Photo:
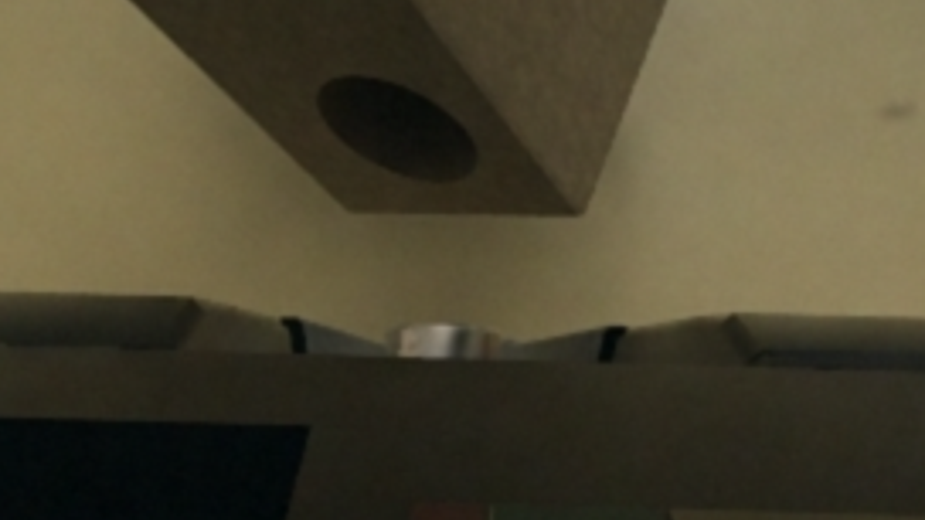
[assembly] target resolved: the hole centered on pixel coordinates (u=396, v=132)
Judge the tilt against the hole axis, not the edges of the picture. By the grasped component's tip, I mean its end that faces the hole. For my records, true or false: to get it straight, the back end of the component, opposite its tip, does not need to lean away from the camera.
True
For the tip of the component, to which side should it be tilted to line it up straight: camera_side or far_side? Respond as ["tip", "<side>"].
["tip", "far_side"]
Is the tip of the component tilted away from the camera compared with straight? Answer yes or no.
no
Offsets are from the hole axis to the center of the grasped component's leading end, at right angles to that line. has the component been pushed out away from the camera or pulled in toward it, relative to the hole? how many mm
pushed out away from the camera, 9.5 mm
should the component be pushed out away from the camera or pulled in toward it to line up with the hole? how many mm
pulled in toward the camera, 9.5 mm
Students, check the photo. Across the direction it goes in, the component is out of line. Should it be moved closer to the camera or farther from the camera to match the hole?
Closer
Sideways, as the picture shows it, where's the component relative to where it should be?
Too far right
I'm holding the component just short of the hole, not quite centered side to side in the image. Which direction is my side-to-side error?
Rightward.
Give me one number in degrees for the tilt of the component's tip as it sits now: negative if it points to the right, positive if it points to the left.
+22°
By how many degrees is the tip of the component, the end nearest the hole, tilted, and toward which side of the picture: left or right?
22° to the left
